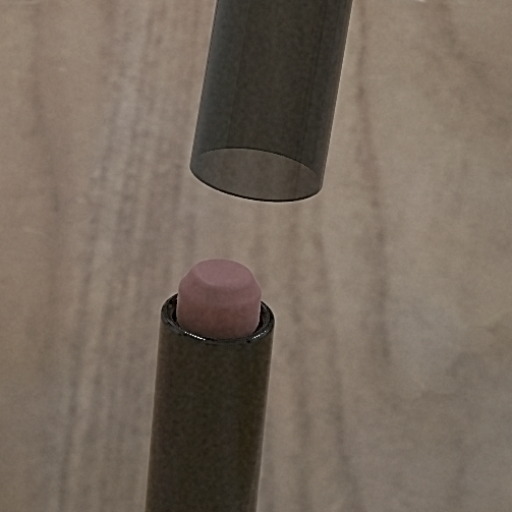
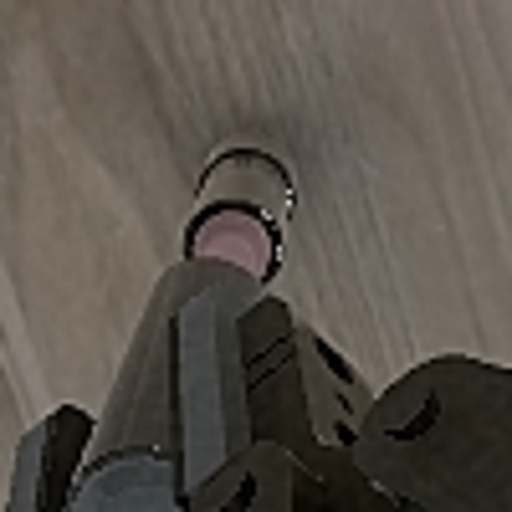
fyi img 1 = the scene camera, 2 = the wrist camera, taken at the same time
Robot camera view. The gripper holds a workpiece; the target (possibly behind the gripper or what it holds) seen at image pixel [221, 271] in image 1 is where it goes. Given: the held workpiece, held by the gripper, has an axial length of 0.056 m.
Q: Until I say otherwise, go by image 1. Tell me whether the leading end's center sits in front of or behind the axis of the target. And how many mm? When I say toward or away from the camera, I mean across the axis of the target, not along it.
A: behind, 4.5 mm
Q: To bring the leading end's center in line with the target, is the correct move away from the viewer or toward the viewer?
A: toward
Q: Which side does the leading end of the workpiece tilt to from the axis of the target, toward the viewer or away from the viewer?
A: toward
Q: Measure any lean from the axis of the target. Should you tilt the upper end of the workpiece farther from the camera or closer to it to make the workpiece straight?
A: closer
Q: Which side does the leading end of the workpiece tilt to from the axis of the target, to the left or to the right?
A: left
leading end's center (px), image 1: (256, 175)
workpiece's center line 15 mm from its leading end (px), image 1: (272, 74)
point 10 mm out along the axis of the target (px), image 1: (227, 207)
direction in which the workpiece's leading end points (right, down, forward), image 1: [-0.14, 0.92, 0.37]
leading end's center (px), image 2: (210, 318)
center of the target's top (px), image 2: (230, 259)
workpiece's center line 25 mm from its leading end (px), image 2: (188, 395)
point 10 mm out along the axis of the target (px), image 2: (225, 276)
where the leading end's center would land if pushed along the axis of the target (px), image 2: (216, 293)
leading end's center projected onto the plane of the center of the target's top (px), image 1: (248, 258)
